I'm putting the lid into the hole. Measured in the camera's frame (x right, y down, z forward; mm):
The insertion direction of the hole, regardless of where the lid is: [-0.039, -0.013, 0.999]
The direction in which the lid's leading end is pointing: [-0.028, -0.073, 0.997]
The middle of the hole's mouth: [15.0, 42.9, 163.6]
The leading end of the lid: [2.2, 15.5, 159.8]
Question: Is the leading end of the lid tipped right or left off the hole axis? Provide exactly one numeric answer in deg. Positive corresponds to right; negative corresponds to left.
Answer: 1

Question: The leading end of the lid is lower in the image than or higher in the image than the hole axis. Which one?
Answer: higher

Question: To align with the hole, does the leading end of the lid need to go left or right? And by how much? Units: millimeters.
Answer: right, 12.9 mm

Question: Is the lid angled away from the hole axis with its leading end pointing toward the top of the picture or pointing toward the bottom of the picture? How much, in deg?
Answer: up, 3°
